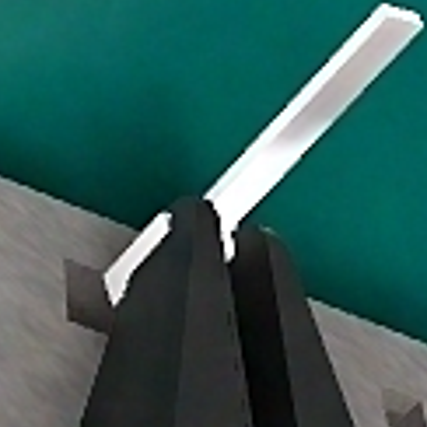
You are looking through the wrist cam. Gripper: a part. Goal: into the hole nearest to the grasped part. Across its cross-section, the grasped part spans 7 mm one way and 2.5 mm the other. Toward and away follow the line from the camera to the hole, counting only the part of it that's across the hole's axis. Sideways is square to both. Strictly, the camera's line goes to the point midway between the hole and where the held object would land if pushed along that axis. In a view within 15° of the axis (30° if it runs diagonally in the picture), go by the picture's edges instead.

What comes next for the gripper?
Roll the part 14° clockwise, as seen from its back end. Then slide it straight in.

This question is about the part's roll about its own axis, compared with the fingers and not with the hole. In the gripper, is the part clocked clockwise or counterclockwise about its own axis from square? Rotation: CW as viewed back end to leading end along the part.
Counterclockwise

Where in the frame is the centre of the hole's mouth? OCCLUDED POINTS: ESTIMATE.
(129, 312)

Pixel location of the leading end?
(149, 297)

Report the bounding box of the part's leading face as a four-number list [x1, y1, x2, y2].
[103, 276, 195, 319]

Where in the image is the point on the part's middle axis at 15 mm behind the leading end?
(280, 158)

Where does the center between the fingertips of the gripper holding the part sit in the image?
(210, 195)

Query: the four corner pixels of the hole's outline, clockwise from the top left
(63, 257), (188, 304), (195, 366), (67, 320)

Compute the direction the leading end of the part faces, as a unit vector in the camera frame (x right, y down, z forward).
[-0.57, 0.64, 0.51]

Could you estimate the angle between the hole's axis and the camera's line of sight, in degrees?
53

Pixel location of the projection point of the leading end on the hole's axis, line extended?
(144, 295)

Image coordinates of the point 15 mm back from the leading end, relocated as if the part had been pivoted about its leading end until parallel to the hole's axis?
(278, 157)

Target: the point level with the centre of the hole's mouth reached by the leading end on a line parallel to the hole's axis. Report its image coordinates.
(135, 314)
